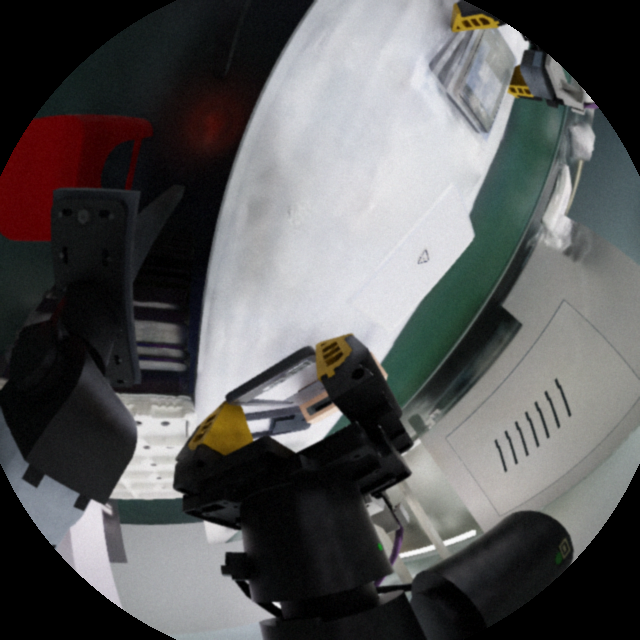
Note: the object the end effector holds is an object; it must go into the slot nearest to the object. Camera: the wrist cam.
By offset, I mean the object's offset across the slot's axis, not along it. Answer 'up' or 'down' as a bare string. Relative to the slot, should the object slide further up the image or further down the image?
down

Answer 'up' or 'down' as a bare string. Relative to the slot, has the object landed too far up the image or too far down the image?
up

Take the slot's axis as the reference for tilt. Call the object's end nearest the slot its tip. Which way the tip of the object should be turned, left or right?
It should be turned to the left.

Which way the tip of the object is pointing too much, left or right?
It points too much to the right.

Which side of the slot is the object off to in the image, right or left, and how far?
Left, 20.9 mm

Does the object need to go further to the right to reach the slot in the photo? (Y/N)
Y

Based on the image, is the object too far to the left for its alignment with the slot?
Yes

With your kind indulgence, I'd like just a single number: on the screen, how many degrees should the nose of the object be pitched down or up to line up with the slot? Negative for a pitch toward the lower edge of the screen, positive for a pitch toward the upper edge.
-7.7°

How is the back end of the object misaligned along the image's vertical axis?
Tilted down

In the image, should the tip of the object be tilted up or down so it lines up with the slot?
down
